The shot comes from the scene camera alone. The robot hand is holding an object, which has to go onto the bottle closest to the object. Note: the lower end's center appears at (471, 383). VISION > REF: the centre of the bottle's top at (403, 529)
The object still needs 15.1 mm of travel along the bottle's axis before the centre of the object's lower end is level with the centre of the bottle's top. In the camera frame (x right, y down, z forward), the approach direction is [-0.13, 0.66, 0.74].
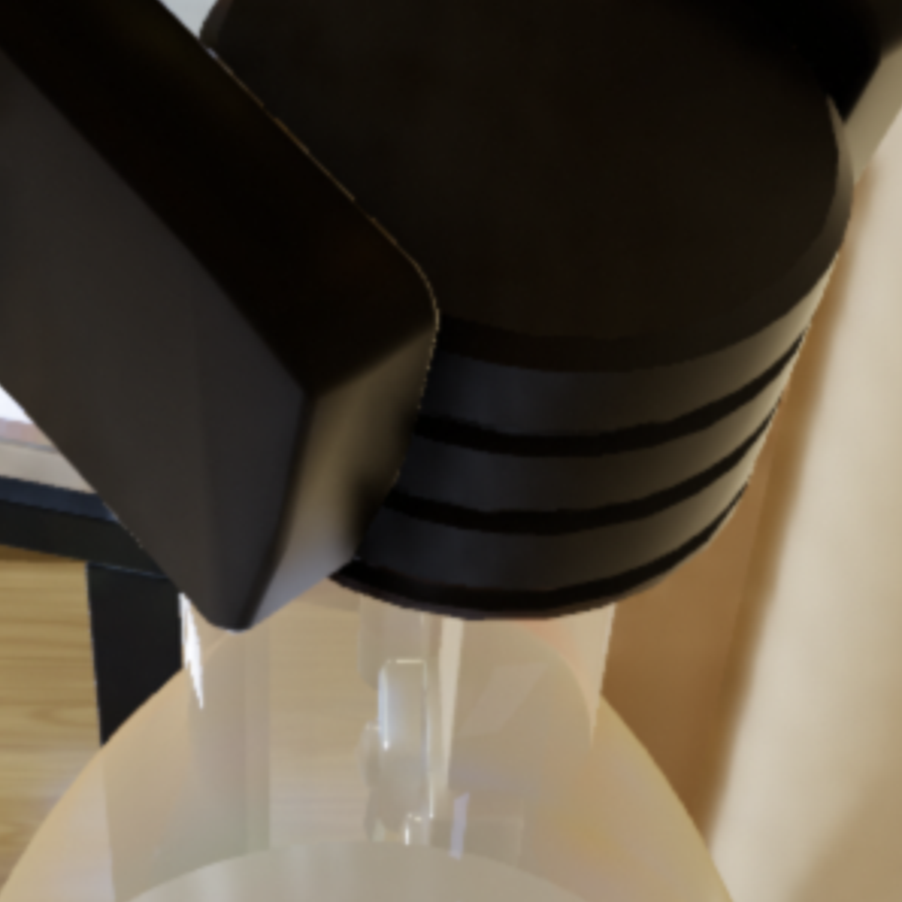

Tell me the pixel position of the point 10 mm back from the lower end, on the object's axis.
(502, 243)
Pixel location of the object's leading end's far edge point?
(487, 178)
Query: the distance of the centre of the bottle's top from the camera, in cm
12.9 cm
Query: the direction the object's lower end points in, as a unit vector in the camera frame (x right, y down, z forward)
[-0.22, 0.57, 0.79]
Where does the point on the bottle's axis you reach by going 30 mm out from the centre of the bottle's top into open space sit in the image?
(432, 81)
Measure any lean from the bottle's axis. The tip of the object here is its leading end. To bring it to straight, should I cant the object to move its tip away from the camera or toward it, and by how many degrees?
Tip toward the camera, 6°
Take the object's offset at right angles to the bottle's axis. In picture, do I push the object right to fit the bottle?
No
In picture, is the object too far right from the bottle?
Yes
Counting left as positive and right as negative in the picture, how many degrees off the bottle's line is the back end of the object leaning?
-5°
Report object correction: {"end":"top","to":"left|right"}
{"end":"top","to":"left"}
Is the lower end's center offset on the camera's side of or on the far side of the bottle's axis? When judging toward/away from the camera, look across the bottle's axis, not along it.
camera's side
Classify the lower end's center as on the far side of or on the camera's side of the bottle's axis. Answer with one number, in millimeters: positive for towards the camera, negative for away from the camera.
4.1
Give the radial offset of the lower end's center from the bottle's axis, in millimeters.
5.0
